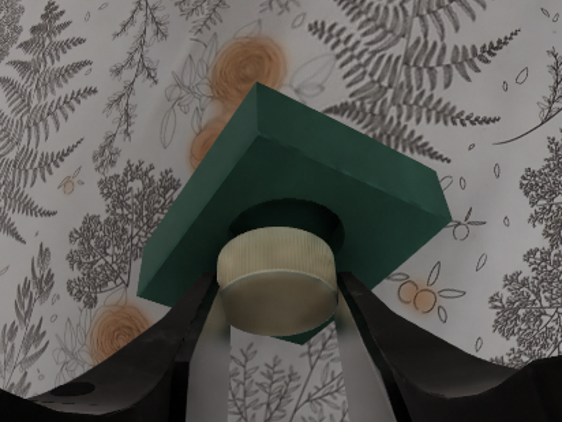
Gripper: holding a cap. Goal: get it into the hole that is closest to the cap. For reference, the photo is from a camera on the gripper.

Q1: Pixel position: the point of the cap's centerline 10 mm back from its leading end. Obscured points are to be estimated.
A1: (276, 296)
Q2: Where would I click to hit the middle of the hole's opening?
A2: (285, 240)
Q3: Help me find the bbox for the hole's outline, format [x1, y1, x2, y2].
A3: [226, 198, 344, 275]
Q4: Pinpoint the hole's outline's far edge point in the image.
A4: (287, 275)
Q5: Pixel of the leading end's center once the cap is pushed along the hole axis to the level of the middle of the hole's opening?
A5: (275, 251)
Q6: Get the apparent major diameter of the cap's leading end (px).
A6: 116 px
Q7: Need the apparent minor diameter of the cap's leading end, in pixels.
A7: 71 px
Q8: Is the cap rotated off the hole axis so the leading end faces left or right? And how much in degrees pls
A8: right, 1°
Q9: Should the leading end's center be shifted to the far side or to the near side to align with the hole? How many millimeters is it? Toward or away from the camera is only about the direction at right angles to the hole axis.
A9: near side, 4.2 mm
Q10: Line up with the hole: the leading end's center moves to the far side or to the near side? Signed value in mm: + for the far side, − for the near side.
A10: -4.2
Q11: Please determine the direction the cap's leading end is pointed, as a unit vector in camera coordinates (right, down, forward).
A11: [-0.01, -0.68, 0.73]
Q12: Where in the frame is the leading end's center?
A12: (275, 264)
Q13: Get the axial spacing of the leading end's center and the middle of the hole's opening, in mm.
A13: 4.6 mm
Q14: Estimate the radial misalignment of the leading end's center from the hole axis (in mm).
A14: 5.1 mm
